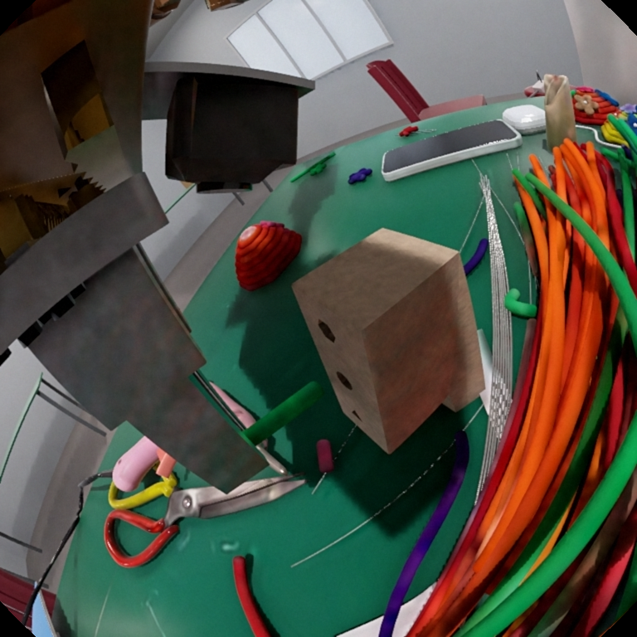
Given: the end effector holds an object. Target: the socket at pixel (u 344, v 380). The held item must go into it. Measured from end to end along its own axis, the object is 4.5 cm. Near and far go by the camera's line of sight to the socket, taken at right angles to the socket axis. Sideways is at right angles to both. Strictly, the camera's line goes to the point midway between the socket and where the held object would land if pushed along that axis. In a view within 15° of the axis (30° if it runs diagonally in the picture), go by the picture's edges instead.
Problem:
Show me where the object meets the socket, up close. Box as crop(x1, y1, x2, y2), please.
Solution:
crop(230, 310, 400, 480)
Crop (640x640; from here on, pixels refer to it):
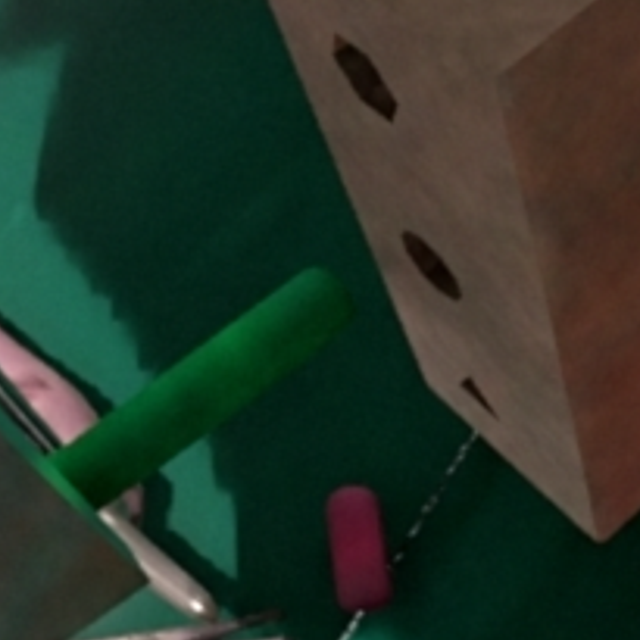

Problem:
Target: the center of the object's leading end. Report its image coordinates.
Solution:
[341, 287]

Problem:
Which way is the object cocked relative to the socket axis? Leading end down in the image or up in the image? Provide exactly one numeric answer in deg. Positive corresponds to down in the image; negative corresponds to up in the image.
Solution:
0

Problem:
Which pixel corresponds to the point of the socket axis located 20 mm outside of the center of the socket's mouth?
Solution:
[216, 433]

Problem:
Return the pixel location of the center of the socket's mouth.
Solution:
[430, 266]

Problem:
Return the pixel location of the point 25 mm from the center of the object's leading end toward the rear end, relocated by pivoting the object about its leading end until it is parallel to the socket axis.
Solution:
[94, 472]

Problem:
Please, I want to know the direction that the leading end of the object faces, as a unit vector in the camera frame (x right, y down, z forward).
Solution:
[0.78, -0.54, 0.33]

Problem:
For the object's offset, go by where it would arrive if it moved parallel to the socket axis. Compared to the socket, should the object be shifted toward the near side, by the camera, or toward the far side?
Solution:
Toward the near side, 9.3 mm.

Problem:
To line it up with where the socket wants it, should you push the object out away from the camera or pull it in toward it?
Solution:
Pull in

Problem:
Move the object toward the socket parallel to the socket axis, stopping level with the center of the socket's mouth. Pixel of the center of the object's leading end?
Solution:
[384, 253]

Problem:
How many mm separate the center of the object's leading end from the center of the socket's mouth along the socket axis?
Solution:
4.6 mm

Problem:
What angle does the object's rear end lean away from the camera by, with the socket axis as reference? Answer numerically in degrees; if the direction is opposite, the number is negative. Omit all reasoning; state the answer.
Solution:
-1

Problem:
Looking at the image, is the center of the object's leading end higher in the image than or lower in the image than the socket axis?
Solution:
higher

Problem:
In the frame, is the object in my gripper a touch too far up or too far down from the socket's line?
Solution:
up

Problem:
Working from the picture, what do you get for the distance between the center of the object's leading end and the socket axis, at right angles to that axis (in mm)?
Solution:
9.8 mm
